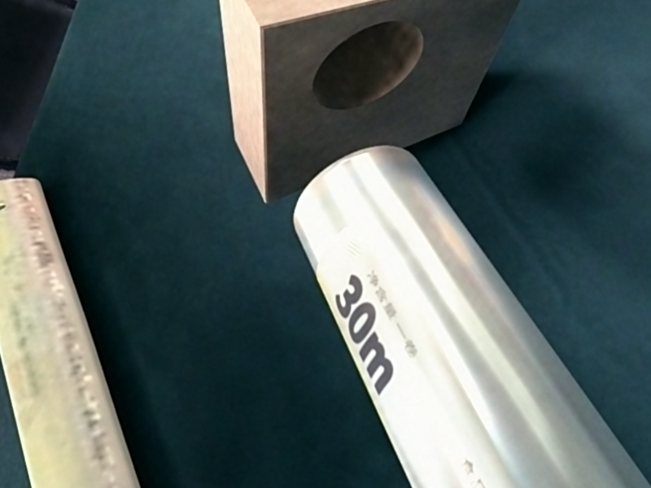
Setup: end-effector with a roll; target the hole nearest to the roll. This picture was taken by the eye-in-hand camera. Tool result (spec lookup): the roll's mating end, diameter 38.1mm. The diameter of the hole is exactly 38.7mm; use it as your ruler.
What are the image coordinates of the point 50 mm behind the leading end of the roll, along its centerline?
(451, 354)
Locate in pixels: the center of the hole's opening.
(370, 68)
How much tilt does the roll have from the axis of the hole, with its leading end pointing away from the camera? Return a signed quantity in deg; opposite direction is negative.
11
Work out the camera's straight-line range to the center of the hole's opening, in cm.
16.1 cm
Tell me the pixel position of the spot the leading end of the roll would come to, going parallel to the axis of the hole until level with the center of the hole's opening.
(307, 107)
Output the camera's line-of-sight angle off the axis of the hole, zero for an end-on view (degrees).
58°
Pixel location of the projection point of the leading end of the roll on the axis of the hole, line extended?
(423, 147)
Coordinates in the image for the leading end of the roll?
(356, 191)
